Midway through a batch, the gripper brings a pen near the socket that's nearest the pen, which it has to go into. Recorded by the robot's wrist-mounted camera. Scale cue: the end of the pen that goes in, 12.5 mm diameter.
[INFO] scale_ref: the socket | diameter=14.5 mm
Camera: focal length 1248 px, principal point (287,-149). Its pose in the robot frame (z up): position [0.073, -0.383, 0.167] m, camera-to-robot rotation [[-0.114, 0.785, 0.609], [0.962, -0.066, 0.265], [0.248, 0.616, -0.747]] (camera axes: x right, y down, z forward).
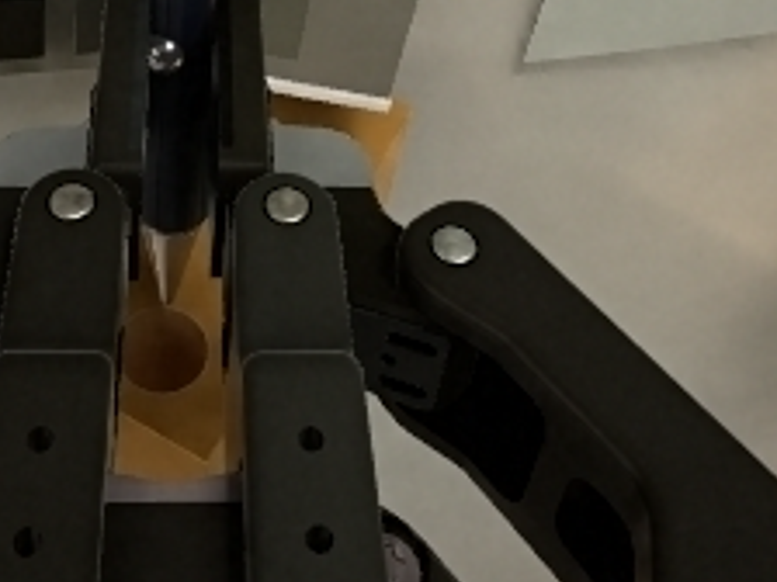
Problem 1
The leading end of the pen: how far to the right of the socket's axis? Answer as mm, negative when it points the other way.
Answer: 0.0
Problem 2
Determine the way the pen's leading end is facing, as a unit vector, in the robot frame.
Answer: [0.98, -0.02, 0.20]
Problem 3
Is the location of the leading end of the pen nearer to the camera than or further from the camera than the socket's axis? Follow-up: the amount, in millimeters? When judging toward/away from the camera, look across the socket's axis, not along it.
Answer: Further, 7.9 mm
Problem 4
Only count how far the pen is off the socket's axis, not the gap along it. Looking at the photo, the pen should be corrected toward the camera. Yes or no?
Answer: Yes
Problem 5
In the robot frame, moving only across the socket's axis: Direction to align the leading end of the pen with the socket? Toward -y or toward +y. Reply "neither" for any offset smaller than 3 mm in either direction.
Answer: neither
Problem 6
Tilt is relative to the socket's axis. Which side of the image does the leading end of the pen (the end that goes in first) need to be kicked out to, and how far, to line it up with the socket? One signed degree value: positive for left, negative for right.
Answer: 2°
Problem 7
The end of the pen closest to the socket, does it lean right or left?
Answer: It leans right.
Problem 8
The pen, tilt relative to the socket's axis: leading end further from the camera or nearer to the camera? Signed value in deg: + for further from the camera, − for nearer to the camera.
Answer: -11
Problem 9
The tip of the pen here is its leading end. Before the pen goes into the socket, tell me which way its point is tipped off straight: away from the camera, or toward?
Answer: Toward
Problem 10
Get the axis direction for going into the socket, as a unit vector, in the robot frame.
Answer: [1.00, 0.00, 0.00]
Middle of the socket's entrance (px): (162,349)
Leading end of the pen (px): (167,301)
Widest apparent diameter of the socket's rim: 91 px
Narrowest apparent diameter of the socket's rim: 84 px
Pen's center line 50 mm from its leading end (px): (181,50)
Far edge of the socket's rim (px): (166,308)
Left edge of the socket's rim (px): (116,346)
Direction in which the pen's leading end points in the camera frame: [-0.08, 0.89, 0.44]
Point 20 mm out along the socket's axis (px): (169,277)
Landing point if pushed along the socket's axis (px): (166,304)
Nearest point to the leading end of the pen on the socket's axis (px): (162,346)
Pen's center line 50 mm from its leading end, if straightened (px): (187,98)
